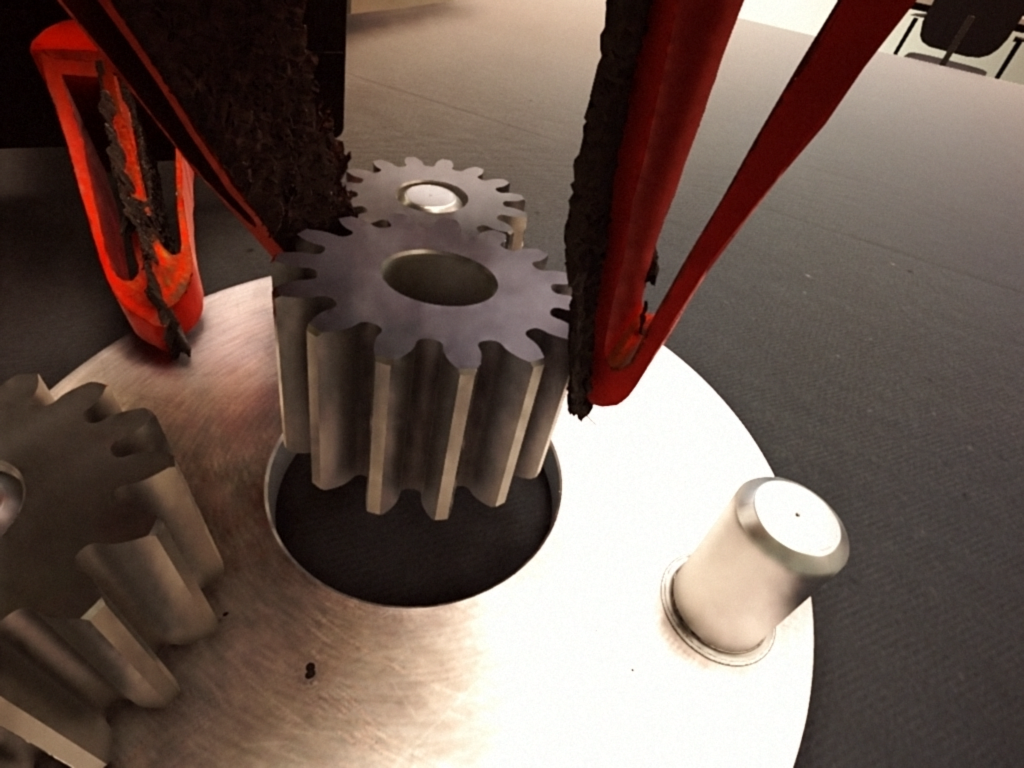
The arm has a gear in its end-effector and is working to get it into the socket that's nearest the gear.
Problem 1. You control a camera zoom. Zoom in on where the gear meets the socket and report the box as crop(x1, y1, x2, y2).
crop(150, 70, 720, 640)
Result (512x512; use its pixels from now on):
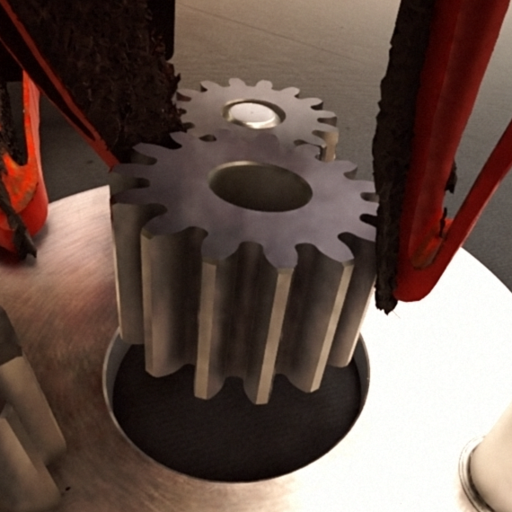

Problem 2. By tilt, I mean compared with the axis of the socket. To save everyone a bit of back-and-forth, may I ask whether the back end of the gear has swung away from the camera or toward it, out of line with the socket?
Away

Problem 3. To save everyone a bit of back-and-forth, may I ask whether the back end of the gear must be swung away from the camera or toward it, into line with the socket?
Toward

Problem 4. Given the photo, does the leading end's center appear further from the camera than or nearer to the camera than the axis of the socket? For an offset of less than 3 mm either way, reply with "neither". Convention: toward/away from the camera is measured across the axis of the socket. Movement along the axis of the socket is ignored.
neither

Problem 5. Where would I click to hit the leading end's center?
[244, 310]

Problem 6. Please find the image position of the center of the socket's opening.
[243, 355]

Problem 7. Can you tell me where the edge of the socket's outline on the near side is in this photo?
[239, 481]

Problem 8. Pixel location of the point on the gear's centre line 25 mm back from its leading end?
[260, 186]

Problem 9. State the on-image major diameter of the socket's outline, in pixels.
262 px

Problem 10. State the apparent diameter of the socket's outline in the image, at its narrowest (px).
208 px

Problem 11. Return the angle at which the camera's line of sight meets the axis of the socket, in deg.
37.7 degrees

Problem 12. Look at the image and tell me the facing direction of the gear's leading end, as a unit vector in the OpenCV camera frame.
[-0.19, 0.78, 0.60]

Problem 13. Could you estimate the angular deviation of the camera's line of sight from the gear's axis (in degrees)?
48.5 degrees

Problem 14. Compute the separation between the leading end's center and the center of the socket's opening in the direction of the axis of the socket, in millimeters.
12.8 mm

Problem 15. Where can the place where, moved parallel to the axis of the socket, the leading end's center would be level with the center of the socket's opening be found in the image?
[243, 354]
